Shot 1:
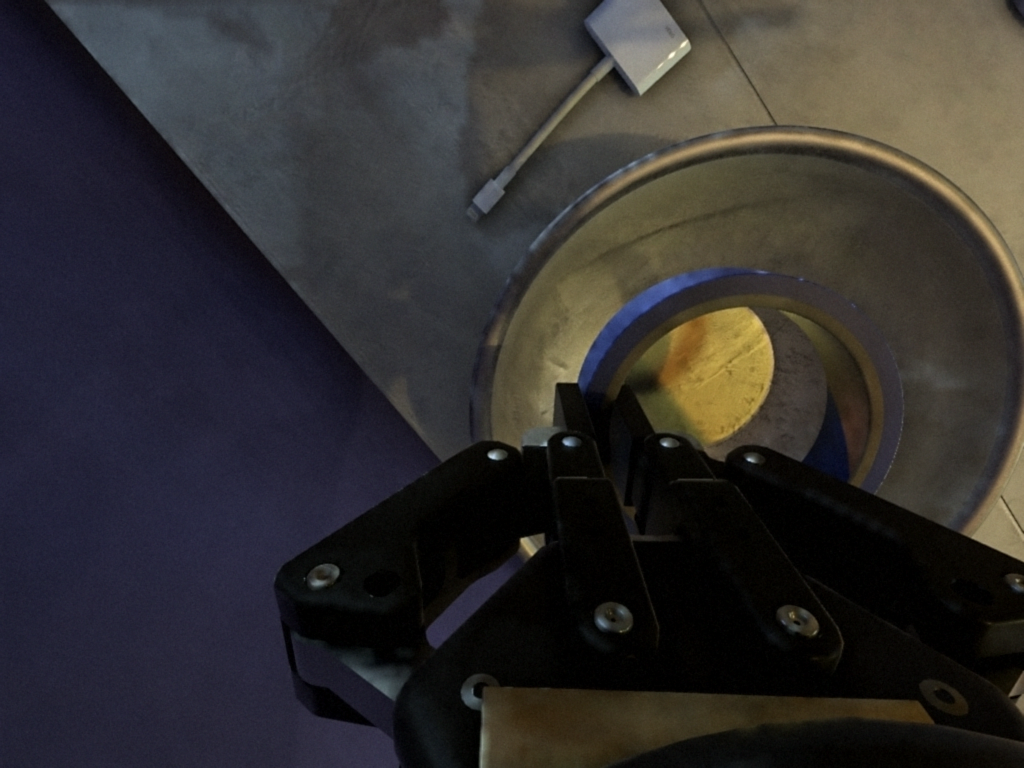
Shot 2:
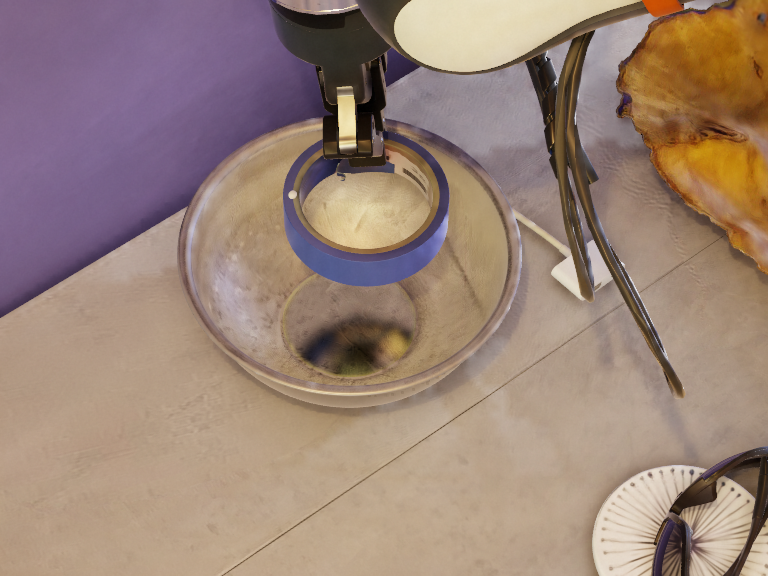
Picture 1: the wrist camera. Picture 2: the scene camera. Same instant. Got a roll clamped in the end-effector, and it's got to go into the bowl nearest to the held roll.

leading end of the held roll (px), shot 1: (712, 408)
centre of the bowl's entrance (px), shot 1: (742, 425)
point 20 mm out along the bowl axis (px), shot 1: (764, 447)
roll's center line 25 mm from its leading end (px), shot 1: (738, 435)
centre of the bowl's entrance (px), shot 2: (349, 248)
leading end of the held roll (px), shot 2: (366, 219)
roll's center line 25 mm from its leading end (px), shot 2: (366, 193)
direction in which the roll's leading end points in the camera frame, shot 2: [-0.01, 0.56, 0.83]
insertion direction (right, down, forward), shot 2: [-0.02, 0.57, 0.82]
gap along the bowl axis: 8.7 mm
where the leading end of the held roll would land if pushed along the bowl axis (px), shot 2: (365, 228)
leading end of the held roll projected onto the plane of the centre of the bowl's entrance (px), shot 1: (704, 400)
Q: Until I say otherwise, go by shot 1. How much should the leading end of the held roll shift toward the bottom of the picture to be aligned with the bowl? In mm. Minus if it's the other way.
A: 9.3
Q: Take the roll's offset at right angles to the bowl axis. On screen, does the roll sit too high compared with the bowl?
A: Yes
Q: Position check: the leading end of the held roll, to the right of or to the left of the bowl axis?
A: left
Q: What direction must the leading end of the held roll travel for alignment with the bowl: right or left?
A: right
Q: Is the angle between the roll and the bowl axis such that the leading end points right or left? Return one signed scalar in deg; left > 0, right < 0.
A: 0
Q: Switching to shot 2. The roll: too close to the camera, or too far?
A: Too far
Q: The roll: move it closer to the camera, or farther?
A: Closer
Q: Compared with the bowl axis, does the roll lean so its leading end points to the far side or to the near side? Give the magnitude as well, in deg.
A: 0°
